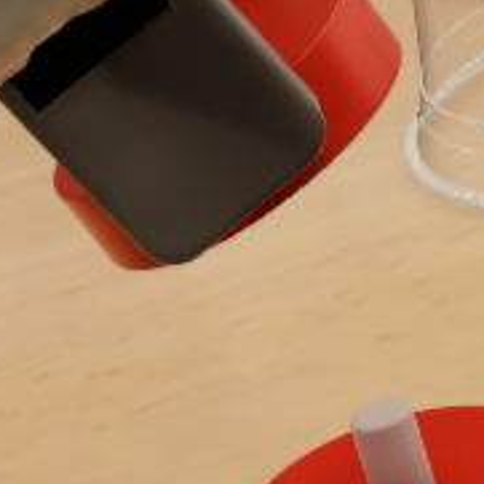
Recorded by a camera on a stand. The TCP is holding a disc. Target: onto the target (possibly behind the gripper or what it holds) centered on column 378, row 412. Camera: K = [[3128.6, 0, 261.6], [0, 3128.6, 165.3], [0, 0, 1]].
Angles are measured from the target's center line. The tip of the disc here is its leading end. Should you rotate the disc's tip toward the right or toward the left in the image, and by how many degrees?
Toward the left, 19.3°

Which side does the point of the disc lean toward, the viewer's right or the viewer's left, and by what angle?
The viewer's right, 19.3°

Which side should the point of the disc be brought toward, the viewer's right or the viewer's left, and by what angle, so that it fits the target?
The viewer's left, 19.3°

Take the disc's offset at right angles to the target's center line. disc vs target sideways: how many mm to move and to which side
4.0 mm, right

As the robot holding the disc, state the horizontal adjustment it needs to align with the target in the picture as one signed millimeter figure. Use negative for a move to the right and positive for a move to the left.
-4.0 mm
